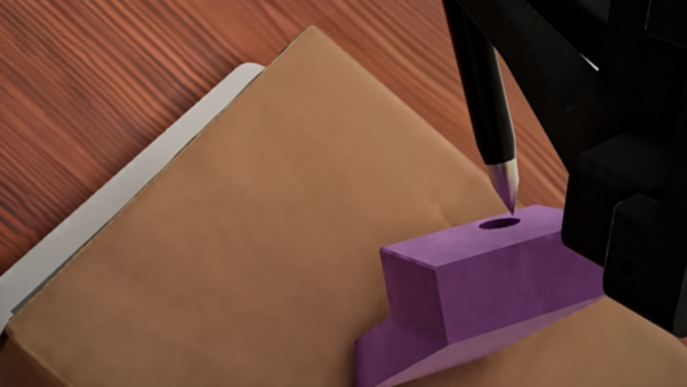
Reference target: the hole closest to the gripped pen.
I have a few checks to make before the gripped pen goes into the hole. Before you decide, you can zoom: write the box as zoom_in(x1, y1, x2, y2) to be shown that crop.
zoom_in(420, 110, 570, 260)
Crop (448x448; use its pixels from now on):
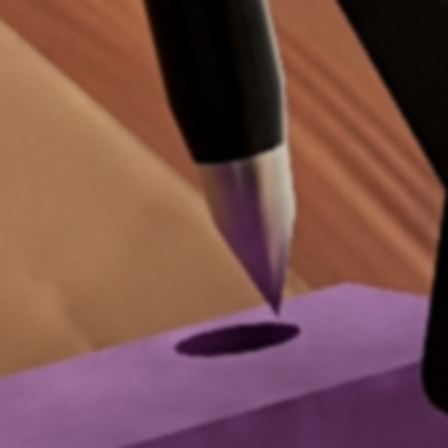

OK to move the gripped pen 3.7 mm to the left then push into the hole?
Not yet. Tilt the gripped pen's back end 4 deg to the right and 4 deg further from the camera, pivoting on its leading end. Then make that move, and push it straight in.

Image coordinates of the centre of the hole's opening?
(237, 339)

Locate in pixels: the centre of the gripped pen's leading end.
(278, 317)

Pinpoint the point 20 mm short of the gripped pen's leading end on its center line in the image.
(225, 92)

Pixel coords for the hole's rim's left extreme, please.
(173, 348)

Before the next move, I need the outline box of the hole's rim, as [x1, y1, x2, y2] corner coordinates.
[174, 322, 300, 356]

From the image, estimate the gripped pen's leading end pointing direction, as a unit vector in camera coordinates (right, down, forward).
[0.26, 0.94, 0.22]

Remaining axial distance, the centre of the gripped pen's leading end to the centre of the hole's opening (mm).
1.6 mm

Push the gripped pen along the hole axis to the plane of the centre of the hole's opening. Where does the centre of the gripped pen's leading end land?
(281, 335)

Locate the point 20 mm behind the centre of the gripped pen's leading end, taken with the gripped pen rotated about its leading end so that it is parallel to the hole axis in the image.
(241, 85)
